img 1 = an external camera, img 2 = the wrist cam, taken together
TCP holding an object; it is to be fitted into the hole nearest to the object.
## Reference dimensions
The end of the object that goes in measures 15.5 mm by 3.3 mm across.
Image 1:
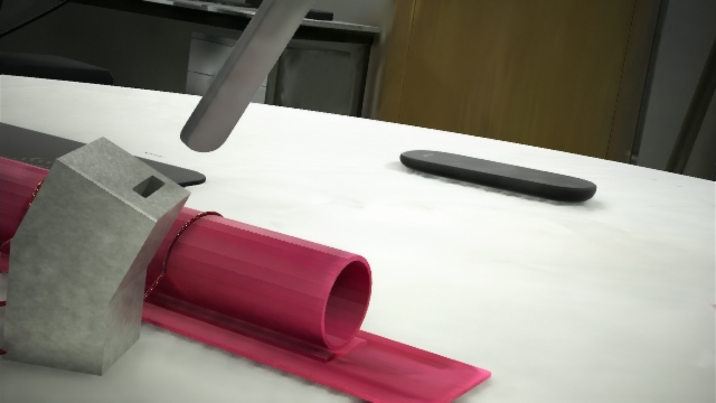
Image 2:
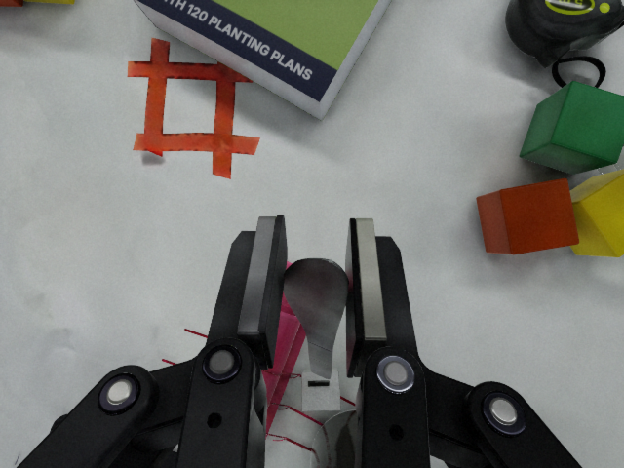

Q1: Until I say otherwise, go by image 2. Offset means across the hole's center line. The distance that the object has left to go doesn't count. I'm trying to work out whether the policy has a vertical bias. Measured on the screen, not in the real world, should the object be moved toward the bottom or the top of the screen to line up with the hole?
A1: Bottom
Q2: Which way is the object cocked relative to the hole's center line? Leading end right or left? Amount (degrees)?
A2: Right, 1°
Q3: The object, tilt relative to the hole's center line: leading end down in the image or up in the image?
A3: Down
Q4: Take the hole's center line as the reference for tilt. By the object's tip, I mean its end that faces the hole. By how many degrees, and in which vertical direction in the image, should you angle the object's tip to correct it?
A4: 2° up
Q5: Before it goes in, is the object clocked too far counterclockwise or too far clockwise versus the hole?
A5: clockwise
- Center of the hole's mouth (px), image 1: [149, 186]
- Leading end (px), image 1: [195, 148]
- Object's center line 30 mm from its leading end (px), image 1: [262, 45]
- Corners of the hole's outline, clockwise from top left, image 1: [130, 189], [152, 174], [166, 183], [145, 198]
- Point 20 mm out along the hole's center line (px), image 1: [188, 119]
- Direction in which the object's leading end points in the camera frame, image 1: [-0.56, 0.79, 0.24]
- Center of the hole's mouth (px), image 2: [318, 383]
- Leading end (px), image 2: [321, 374]
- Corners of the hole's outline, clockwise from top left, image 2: [307, 380], [329, 380], [329, 386], [307, 386]
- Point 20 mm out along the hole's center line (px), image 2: [318, 381]
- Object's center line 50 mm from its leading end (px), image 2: [320, 363]
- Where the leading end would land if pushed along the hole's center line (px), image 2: [321, 375]
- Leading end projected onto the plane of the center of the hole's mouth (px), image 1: [165, 200]
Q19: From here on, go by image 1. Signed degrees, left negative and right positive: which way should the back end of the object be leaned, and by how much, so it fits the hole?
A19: -2°
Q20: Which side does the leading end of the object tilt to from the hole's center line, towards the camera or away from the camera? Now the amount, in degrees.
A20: 0°
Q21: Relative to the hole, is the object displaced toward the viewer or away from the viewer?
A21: Toward the viewer
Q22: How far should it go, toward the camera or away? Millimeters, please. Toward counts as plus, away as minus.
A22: -3 mm
